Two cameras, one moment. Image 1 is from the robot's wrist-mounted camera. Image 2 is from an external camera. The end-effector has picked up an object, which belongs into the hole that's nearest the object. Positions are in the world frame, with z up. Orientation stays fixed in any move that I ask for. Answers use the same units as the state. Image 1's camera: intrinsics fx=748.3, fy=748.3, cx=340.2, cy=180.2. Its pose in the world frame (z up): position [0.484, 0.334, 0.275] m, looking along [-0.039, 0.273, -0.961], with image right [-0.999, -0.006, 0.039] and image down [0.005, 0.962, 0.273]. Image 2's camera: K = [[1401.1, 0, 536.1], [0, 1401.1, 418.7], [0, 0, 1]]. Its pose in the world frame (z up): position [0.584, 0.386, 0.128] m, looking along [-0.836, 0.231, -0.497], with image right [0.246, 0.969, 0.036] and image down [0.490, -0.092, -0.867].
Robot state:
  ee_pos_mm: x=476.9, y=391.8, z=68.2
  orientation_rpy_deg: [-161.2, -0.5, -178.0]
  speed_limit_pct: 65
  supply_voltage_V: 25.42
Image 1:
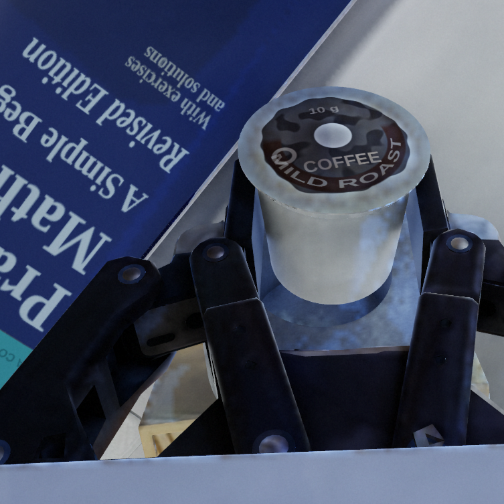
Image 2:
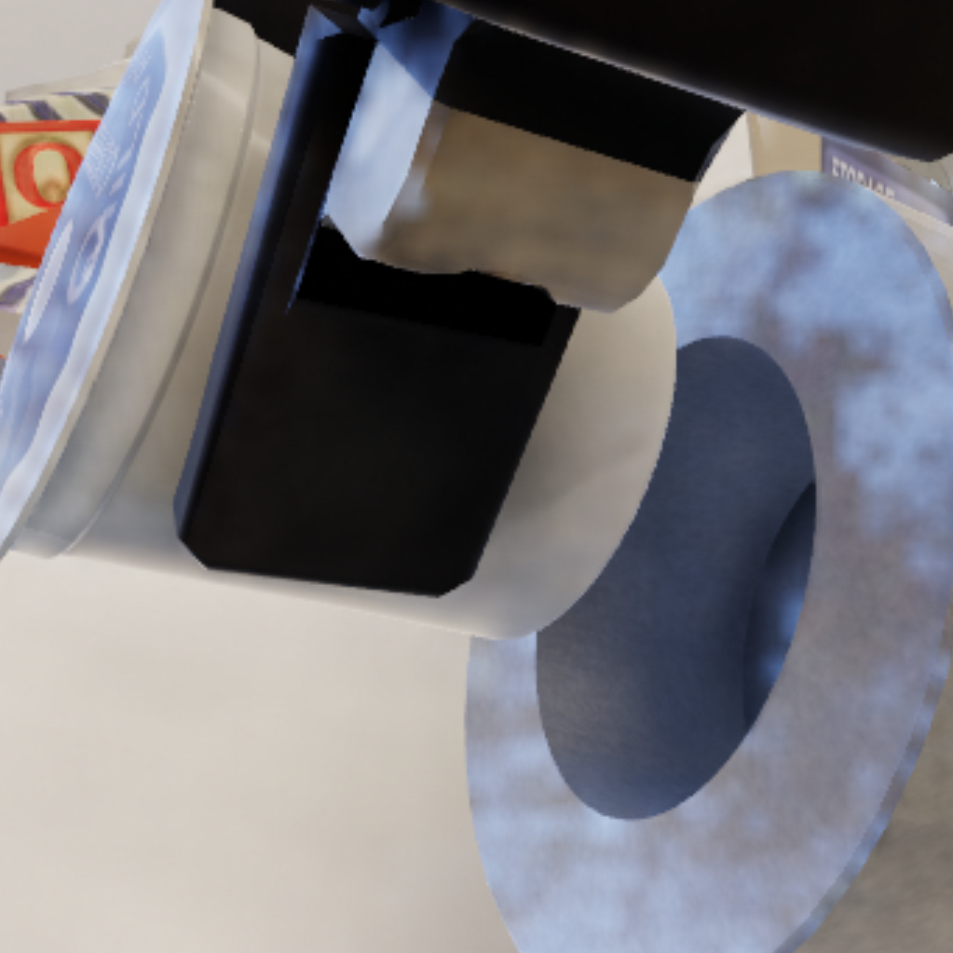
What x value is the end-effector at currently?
476.9
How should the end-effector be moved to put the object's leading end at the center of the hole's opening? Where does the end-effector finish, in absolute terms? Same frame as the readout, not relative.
x=480.2, y=401.3, z=55.1
